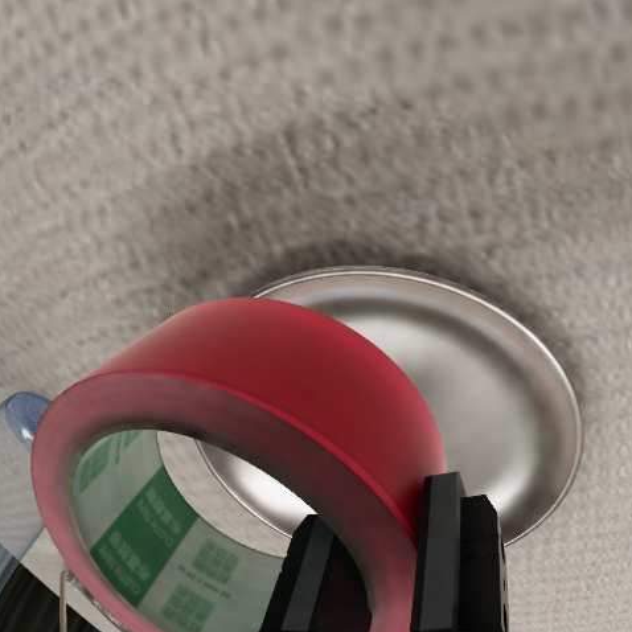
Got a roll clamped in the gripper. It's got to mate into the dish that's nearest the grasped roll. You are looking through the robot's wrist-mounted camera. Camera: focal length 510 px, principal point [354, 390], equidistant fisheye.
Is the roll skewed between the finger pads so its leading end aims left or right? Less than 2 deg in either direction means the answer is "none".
none
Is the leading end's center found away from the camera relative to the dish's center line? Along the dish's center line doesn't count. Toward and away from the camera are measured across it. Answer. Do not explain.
no
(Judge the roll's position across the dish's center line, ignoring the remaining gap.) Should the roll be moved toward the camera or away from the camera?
away from the camera
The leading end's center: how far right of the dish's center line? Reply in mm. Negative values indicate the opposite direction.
-31
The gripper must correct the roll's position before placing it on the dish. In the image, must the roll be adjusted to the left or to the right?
To the right
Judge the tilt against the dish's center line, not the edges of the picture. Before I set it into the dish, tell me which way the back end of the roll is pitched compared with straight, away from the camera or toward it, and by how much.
Toward the camera by 10°
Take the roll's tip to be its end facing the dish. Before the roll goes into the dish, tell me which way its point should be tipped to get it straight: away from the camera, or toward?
Toward
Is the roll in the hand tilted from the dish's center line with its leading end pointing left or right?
right
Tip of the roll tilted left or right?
Right
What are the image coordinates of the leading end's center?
[268, 466]
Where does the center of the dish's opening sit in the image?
[375, 457]
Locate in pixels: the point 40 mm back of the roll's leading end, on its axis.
[209, 563]
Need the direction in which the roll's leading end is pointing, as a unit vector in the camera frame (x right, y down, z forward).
[0.21, -0.45, 0.87]
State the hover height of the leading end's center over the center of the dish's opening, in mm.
27 mm
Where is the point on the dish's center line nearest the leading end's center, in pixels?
[361, 519]
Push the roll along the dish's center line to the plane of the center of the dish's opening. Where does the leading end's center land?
[293, 407]
